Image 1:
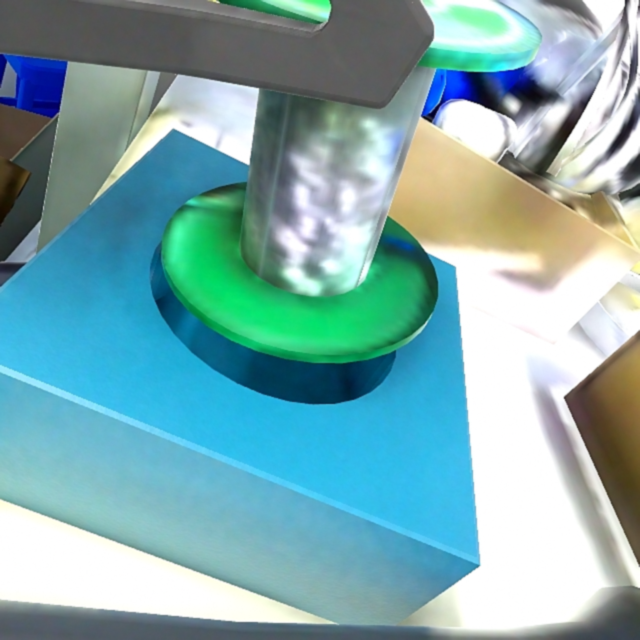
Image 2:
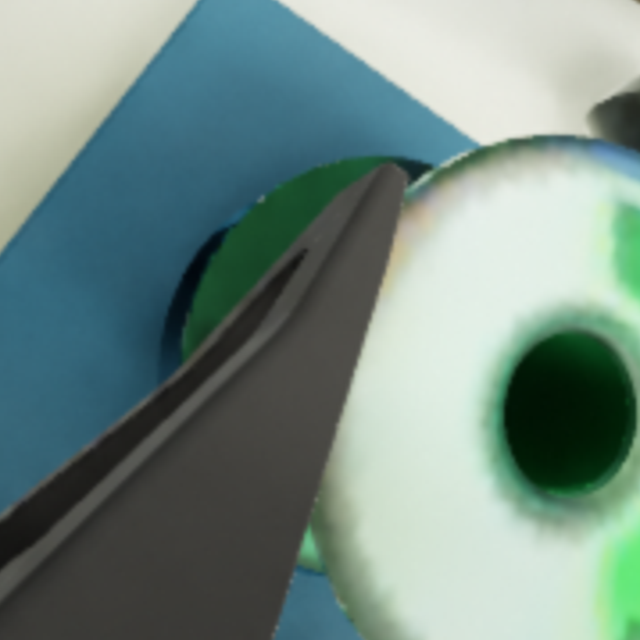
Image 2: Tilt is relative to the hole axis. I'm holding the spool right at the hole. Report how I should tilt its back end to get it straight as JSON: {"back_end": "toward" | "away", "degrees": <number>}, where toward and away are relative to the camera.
{"back_end": "away", "degrees": 6}
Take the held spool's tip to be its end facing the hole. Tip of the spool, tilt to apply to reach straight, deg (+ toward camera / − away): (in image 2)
6°
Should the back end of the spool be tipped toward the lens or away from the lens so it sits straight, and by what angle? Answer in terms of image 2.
Away from the lens, 6°
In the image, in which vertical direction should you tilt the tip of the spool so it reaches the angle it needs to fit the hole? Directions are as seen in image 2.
Down
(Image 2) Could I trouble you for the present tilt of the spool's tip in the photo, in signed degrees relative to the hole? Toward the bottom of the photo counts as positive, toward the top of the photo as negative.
-11°
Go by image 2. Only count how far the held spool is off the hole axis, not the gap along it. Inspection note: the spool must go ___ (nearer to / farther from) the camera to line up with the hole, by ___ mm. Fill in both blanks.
Nearer to, 0.7 mm
